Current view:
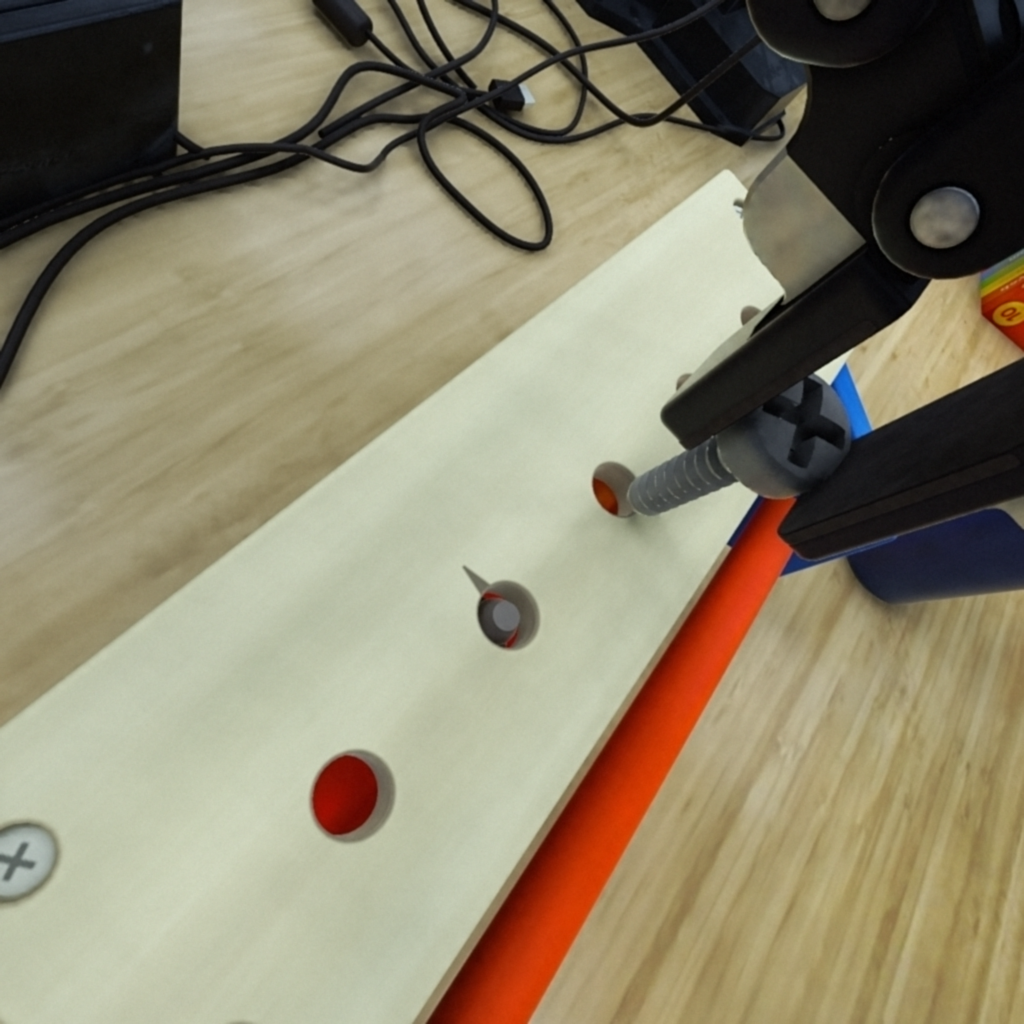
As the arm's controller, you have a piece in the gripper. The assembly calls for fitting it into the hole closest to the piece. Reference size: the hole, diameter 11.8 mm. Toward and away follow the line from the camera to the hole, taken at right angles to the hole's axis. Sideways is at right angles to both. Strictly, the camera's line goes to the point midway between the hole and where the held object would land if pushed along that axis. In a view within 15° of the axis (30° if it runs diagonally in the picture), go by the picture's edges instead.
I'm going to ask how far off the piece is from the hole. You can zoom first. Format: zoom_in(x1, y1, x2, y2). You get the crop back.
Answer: zoom_in(580, 390, 790, 600)
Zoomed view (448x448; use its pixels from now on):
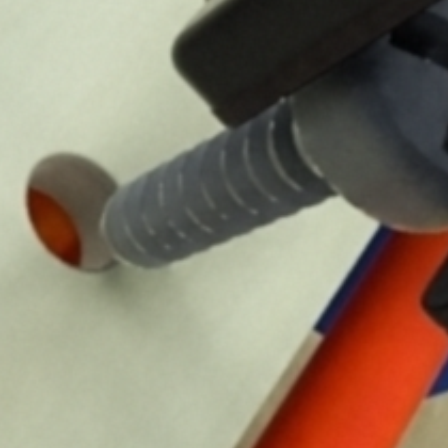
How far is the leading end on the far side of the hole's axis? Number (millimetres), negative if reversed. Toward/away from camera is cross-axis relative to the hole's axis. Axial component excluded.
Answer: 1
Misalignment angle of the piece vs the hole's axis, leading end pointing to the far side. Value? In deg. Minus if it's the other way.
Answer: 11
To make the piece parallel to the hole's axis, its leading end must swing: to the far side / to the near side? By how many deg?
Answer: Near side, 11°
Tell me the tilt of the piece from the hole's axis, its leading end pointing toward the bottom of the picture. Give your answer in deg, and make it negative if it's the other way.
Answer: -2
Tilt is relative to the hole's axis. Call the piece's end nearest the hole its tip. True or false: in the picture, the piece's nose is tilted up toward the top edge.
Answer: True
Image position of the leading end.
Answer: [124, 234]
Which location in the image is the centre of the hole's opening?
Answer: [79, 211]
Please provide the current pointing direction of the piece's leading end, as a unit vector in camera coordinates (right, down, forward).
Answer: [-0.31, 0.21, 0.92]
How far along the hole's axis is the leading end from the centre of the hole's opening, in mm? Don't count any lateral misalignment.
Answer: 3 mm
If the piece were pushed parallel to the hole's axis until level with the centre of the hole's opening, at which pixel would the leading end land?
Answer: [108, 243]
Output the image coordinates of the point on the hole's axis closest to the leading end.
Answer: [94, 201]
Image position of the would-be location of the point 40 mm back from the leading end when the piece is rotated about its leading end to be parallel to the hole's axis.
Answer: [433, 55]
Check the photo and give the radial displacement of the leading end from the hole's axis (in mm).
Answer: 4 mm
